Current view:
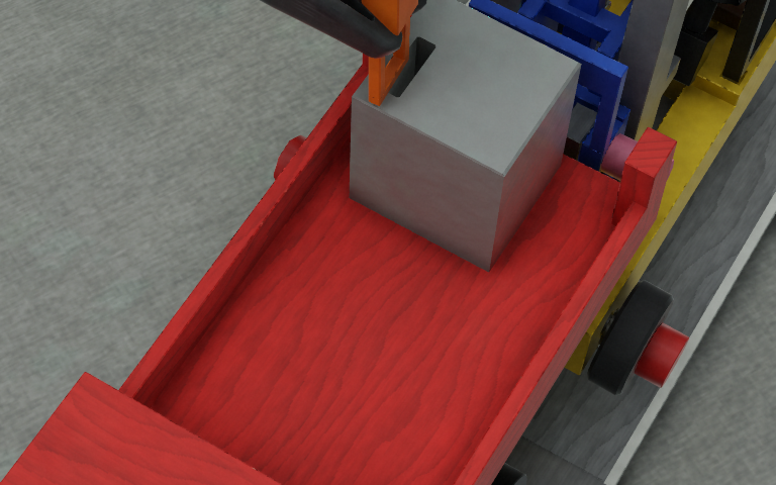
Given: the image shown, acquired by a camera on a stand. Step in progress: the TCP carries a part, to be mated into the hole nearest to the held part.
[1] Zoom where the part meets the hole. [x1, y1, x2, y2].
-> [290, 0, 510, 220]
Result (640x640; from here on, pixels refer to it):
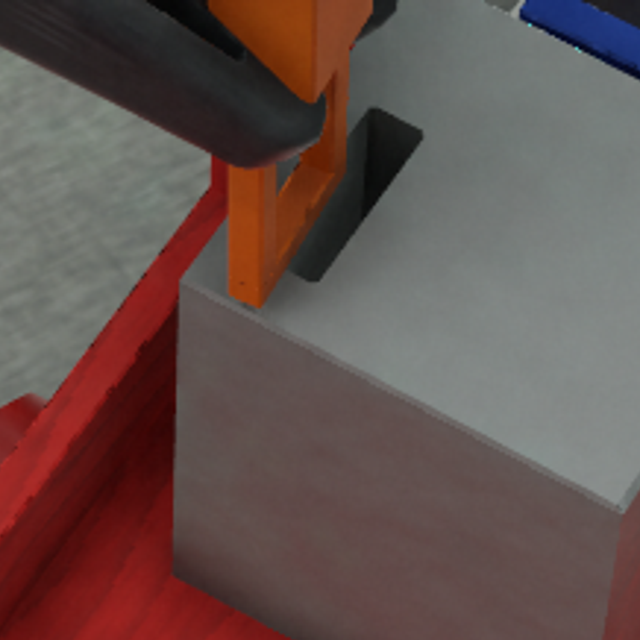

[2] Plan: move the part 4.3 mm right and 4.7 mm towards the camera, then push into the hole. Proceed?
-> Not yet. That move goes the wrong way. Roll the part 4° clockwise, as seen from its rear end. Move the part 4.3 mm right and 4.7 mm away from the camera. Then slide it straight in.

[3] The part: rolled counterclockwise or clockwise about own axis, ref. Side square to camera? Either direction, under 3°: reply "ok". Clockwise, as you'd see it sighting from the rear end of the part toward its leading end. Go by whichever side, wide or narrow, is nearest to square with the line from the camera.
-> Clockwise

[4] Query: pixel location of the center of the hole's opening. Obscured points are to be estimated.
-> (344, 194)

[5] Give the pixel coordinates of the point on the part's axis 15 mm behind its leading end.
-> (289, 120)

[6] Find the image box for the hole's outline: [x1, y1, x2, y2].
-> [259, 104, 427, 285]

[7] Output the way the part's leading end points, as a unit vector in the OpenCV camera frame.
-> [-0.01, 0.51, 0.86]

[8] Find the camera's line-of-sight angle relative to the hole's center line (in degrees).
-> 34

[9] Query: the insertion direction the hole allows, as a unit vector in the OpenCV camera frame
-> [-0.03, 0.49, 0.87]

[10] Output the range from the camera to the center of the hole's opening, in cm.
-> 45.3 cm

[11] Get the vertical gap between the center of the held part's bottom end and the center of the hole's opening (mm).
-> 0.9

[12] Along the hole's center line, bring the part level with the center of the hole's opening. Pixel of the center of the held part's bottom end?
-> (287, 240)
